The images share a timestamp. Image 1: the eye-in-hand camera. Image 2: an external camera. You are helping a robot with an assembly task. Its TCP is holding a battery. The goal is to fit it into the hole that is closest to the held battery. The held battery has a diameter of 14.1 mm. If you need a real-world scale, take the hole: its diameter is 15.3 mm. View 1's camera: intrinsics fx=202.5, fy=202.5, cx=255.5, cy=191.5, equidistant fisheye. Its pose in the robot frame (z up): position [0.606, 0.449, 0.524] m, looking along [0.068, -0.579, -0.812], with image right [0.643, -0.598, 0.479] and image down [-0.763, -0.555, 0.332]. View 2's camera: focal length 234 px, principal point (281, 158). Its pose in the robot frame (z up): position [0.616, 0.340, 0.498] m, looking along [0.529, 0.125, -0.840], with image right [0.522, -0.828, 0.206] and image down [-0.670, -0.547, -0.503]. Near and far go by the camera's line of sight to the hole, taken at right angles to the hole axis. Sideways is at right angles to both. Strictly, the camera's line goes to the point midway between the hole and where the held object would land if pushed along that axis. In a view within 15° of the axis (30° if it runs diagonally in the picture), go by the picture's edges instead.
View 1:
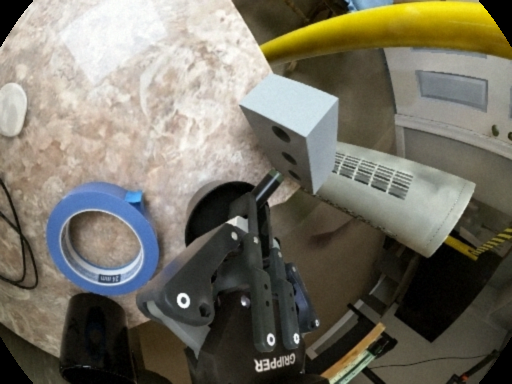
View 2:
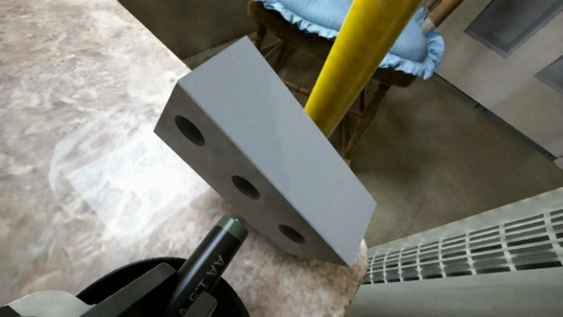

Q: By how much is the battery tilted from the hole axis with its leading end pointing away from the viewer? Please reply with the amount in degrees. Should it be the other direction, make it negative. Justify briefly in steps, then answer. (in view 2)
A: If it were straight, the battery would be seen about 76° from end-on
It's seen about 78° from end-on
Its rear end leans 78 - 76 = 2° away from the viewer, so its leading end points toward the viewer
Answer: -2
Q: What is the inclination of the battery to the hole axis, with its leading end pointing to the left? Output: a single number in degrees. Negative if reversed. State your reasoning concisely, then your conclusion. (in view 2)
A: Leading end at (237, 221)
30 mm back along its center line: (187, 291)
If it were straight, that would be at (185, 289)
The difference has a component of 2.2 px to the right
At about 2.78 px/mm, that's 2.2 / 2.78 = 0.8 mm
Its rear end leans asin(0.8 / 30) = 2° that way, so its leading end points to the left
Answer: 2
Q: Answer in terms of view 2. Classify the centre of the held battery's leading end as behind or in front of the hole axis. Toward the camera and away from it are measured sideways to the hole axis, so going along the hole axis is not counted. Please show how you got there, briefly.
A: View 2: leading end at (237, 221), hole at (245, 187)
View 1: leading end at (278, 172), hole at (289, 158)
Let g be the gap along the axis, d the offset away from view 2's camera, and s the offset to the right in view 2
s ≈ 6.4 mm
In view 2 it looks 13.2 mm out along the axis: 0.93 g + 0.36 d - 0.01 s = 13.2
In view 1 it looks 0.9 mm across the axis (right is positive): -0.72 d + 0.7 s = 0.9
Solving: g = 12.3 mm, d = 5.0 mm
Answer: behind
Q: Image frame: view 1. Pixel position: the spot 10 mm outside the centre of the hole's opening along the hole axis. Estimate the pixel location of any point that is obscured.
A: (281, 168)
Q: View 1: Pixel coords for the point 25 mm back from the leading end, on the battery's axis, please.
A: (258, 196)
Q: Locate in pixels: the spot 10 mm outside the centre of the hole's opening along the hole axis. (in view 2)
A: (230, 205)
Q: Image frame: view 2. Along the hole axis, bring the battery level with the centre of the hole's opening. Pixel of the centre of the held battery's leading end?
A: (254, 199)
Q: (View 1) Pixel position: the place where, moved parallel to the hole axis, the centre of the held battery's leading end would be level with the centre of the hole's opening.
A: (288, 161)
